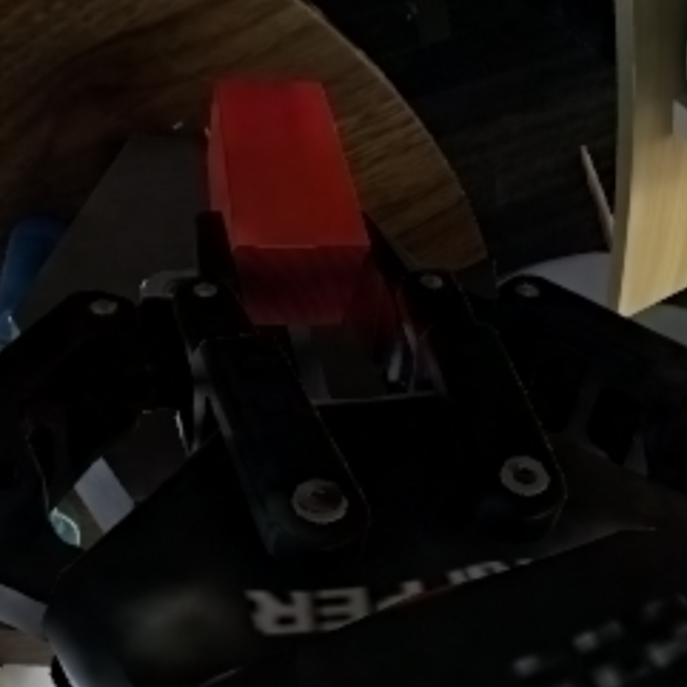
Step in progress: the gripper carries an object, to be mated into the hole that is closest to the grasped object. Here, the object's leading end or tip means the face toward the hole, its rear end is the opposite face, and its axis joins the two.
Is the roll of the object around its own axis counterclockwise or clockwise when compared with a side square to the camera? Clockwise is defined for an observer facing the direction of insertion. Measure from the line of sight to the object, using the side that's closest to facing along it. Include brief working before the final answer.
Across its leading end, its midline runs from [212, 233] to [321, 233]
Square to the camera, that would run from [214, 222] to [322, 244]
So it's rolled about 15° counterclockwise
=> counterclockwise

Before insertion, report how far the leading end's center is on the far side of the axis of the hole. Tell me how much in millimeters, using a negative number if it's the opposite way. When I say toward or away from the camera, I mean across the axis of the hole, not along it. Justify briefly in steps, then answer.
Leading end at [268, 233], hole at [253, 320]
Gap along the axis ≈ 26.6 mm
Pushed straight in, it lands at [254, 307]
Its miss has a component of 12.7 px farther from the camera
Scale that way ≈ 2.33 px/mm
Offset = 12.7 / 2.33 = 5.5 mm
=> 5.5

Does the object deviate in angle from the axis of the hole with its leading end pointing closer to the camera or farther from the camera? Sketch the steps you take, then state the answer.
If it were straight, the object would be seen about 55° from end-on
It's seen about 43° from end-on
Its rear end leans 55 - 43 = 12° closer to the camera, so its leading end points farther from the camera
=> farther

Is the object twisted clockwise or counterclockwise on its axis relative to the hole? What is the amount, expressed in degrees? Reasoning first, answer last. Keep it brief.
Across its leading end, its midline runs from [212, 233] to [321, 233]
Matched to the hole, that would run from [213, 234] to [321, 232]
So it's rolled about 1° clockwise
=> clockwise, 1°

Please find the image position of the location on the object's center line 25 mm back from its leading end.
[282, 164]

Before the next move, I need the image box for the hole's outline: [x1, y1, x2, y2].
[189, 252, 330, 405]
